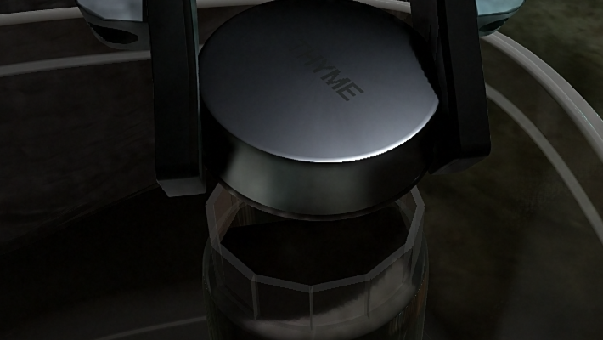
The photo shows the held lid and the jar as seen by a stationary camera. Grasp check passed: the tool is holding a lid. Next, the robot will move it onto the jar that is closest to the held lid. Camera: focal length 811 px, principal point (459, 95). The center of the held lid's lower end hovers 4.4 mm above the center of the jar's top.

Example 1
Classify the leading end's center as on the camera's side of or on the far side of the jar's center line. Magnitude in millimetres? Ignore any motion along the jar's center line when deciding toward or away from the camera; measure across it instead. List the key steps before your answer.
Leading end at (319, 125), jar at (317, 204)
Gap along the axis ≈ 4.4 mm
Pushed straight on, it lands at (320, 142)
Its miss has a component of 61.8 px away from the camera
Scale that way ≈ 3.78 px/mm
Offset = 61.8 / 3.78 = 16.3 mm
So: Far side, 16.3 mm
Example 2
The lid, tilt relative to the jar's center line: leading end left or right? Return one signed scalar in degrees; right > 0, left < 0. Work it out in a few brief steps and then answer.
Leading end at (319, 125)
10 mm back along its center line: (322, 87)
If it were straight, that would be at (319, 82)
The difference has a component of 2.9 px right
At about 5.65 px/mm, that's 2.9 / 5.65 = 0.5 mm
Its top leans asin(0.5 / 10) = 3° that way, so its leading end points left
So: -3
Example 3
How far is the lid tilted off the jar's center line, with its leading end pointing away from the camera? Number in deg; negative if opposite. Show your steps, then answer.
Leading end at (319, 125)
10 mm back along its center line: (322, 87)
If it were straight, that would be at (319, 82)
The difference has a component of 3.9 px towards the camera
At about 3.39 px/mm, that's 3.9 / 3.39 = 1.2 mm
Its top leans asin(1.2 / 10) = 7° that way, so its leading end points away from the camera
So: 7
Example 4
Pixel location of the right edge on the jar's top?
(424, 200)
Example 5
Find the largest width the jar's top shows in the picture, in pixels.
217 px
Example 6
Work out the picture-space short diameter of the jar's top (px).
155 px
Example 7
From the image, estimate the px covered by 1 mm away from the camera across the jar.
4.1
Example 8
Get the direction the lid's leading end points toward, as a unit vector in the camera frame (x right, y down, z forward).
[-0.16, 0.71, 0.69]
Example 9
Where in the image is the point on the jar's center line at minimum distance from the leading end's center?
(316, 187)
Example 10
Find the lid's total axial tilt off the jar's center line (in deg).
7°
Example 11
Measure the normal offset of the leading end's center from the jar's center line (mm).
16.3 mm
